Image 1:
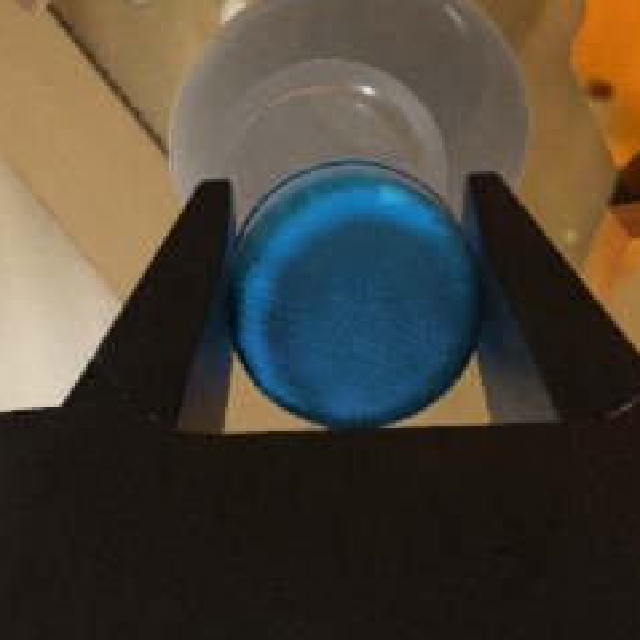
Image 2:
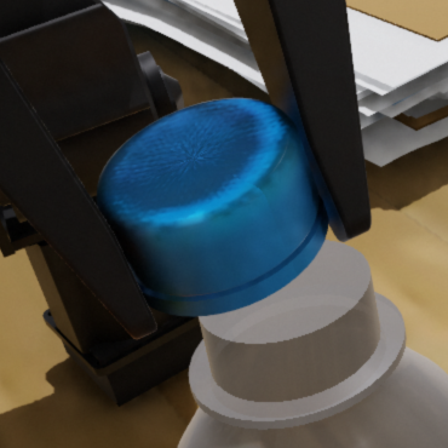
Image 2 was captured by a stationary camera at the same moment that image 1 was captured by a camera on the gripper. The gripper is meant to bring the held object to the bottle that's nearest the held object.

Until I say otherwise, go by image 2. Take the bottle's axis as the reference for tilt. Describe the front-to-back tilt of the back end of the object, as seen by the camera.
Leaning toward the camera

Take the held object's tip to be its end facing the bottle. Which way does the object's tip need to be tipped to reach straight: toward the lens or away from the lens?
Toward the lens, by 6°.

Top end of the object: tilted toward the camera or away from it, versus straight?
Toward

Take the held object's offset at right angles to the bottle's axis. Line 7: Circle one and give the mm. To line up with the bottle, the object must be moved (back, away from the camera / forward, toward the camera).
Forward, toward the camera, 10.3 mm

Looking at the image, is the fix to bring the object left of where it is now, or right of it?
The fix is to bring it right.

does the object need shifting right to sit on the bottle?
yes

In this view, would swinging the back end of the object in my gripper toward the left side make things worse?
Yes
